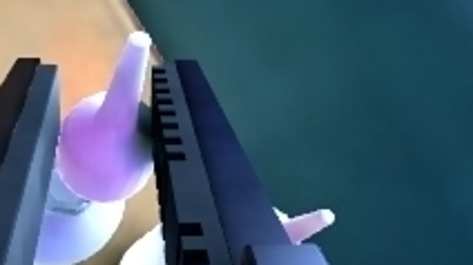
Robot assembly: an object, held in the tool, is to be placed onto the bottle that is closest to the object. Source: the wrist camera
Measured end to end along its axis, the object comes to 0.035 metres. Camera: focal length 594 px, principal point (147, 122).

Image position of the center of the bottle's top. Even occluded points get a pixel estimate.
(67, 180)
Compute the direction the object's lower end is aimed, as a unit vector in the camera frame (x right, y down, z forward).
[-0.18, 0.50, 0.85]
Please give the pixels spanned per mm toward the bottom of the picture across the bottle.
4.6
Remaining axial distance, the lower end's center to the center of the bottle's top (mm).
Unclear from nearly end-on: about 19 to 33 mm. A side view would settle it.
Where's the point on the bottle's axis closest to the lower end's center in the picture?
(77, 151)
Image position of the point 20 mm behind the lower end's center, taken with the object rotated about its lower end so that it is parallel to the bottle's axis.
(121, 128)
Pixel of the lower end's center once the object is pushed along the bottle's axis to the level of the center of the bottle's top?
(89, 188)
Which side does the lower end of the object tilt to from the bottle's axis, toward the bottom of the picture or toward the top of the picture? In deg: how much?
13 degrees down
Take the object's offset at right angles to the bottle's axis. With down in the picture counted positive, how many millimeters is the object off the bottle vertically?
1.5 mm
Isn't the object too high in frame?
No
